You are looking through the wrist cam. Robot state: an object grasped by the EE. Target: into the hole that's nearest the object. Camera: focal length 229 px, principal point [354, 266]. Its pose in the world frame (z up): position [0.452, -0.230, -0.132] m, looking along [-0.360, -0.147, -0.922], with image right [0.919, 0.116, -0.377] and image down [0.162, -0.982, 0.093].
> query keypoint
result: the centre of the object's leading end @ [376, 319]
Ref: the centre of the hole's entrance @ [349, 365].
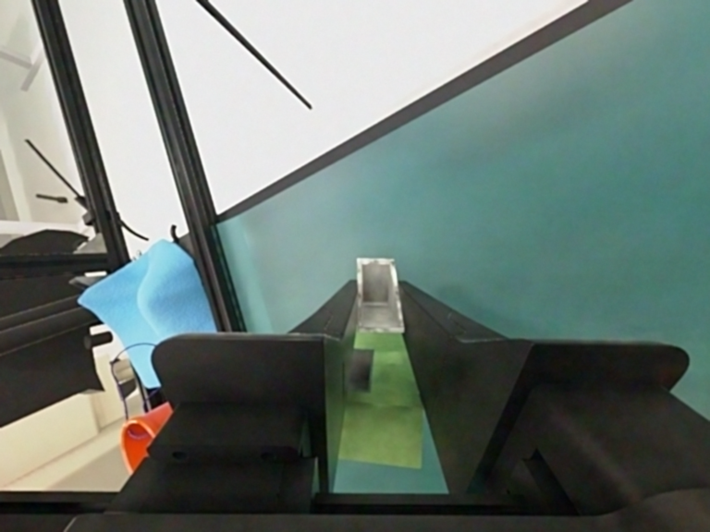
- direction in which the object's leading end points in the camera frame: [-0.01, 0.99, 0.13]
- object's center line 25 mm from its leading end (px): [378, 267]
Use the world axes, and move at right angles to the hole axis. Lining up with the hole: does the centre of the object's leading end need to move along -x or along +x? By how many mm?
-x, 9.8 mm
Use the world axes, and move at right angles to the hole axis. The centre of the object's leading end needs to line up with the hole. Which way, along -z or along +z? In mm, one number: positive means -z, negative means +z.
-9.2
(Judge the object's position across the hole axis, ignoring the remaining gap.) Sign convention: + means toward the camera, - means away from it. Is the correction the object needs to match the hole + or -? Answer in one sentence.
The correction is +.
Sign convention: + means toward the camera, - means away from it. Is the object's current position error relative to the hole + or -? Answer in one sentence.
The error is -.
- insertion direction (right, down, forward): [-0.01, 0.99, 0.10]
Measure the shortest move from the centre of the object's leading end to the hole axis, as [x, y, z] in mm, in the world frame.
[-9.8, -1.2, 9.2]
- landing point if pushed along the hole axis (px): [376, 360]
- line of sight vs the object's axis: 70°
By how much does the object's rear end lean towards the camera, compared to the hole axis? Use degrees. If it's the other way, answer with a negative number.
1
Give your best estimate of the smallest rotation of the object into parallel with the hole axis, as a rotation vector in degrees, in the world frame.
[-1, 0, 1]
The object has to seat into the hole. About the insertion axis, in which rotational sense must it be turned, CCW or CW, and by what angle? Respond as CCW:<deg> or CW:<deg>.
CW:8
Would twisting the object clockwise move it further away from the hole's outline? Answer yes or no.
No
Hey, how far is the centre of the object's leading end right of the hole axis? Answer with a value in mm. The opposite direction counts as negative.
12.4
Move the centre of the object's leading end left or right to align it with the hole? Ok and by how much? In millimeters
left, 12.4 mm
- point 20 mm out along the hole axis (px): [349, 323]
